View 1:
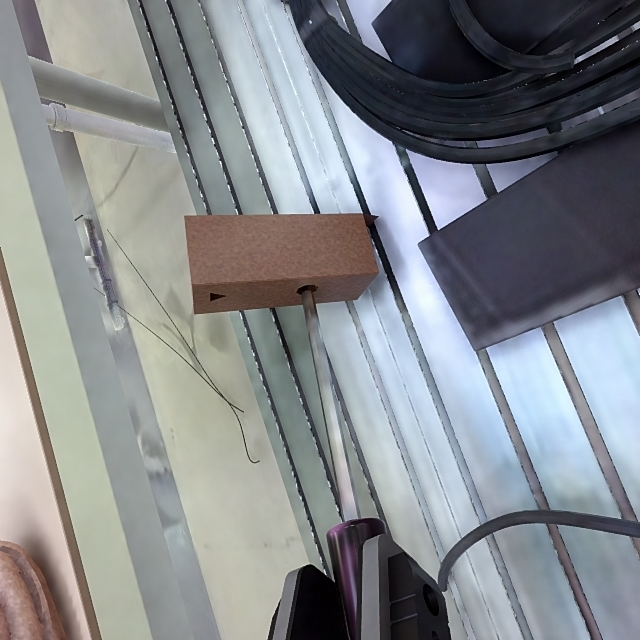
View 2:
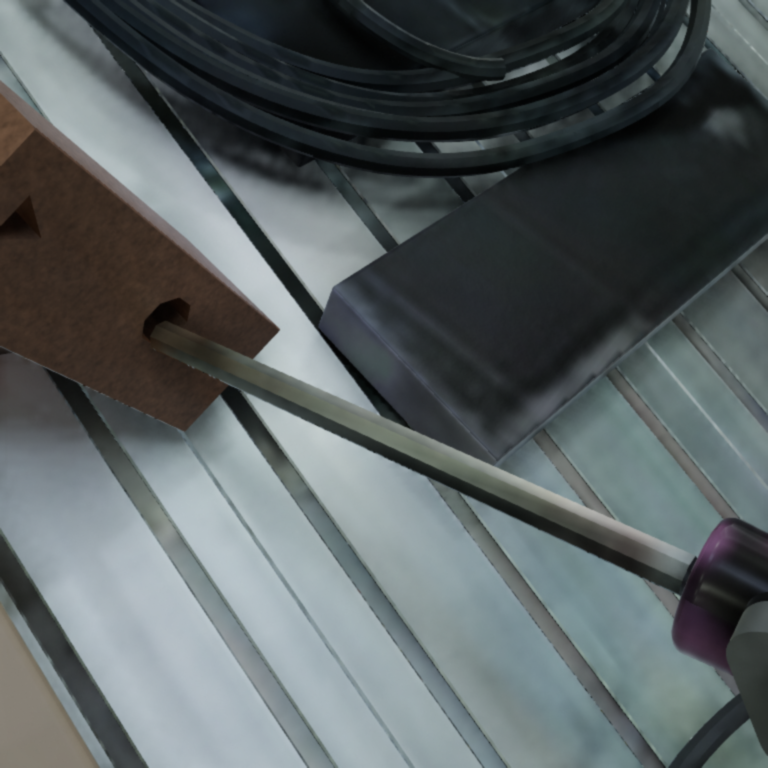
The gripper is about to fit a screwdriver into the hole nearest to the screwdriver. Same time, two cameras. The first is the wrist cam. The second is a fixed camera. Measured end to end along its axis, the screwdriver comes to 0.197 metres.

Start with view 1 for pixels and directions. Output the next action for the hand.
Swing the screwdriver's tail end 19° further from the camera, pivoting on its leading end. Move the screwdriver 2.5 mm nearer to the camera. Then guide it straight in.
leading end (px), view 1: x=307, y=294
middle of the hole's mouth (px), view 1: x=307, y=289
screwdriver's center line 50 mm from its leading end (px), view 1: x=325, y=385
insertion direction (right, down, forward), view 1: [-0.21, -0.92, 0.33]
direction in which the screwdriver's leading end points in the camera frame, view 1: [-0.17, -0.77, 0.62]
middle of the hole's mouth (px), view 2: x=166, y=321
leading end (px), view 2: x=161, y=336
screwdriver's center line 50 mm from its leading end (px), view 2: x=384, y=437
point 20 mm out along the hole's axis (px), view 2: x=233, y=390
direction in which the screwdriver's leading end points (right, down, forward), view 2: [-0.81, -0.34, 0.48]
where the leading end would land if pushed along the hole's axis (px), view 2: x=157, y=331
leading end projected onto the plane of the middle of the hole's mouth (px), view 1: x=306, y=292
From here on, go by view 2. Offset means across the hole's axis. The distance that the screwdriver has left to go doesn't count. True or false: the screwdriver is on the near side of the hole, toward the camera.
False
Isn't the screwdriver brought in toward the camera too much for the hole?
No
